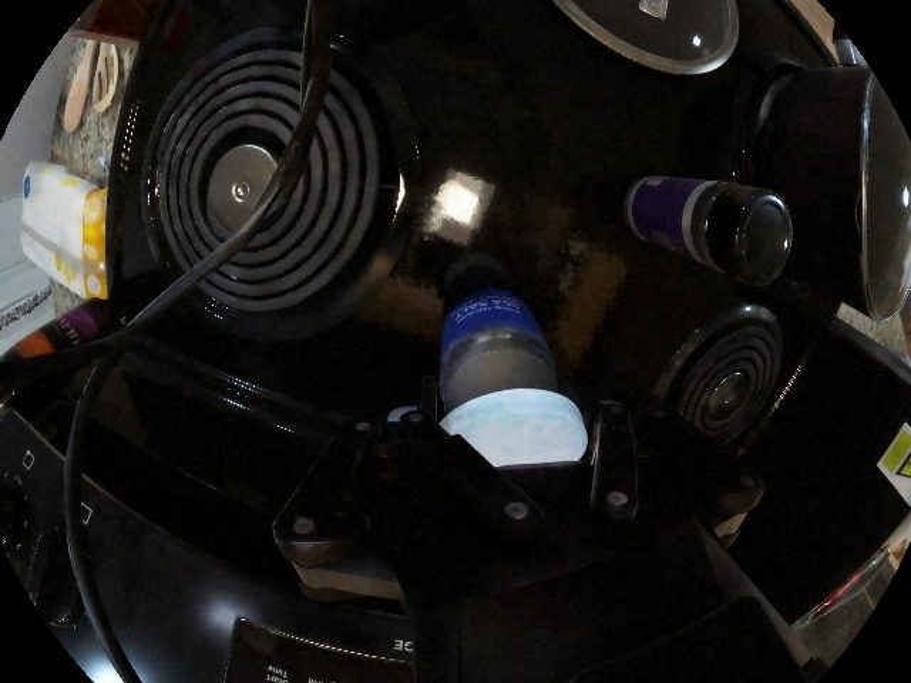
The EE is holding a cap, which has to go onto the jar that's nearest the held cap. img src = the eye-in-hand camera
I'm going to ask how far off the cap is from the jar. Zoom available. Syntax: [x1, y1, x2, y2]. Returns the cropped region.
[430, 320, 700, 590]
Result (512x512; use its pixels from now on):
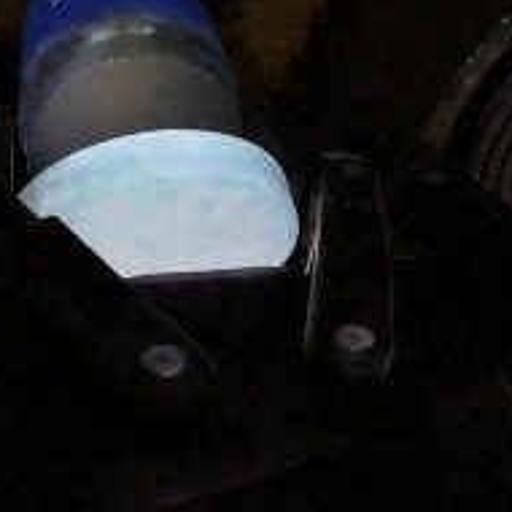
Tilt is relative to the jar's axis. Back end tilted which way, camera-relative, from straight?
Away from the camera.
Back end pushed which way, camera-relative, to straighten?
Toward the camera.
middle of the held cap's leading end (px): [148, 224]
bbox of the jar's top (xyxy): [26, 57, 244, 234]
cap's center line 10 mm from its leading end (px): [155, 261]
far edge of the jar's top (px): [152, 232]
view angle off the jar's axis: 37.4°
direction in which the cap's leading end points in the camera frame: [-0.05, -0.64, 0.77]
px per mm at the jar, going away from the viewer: 3.0
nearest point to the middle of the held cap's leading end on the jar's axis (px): [151, 223]
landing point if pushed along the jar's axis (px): [135, 155]
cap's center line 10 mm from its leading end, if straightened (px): [154, 255]
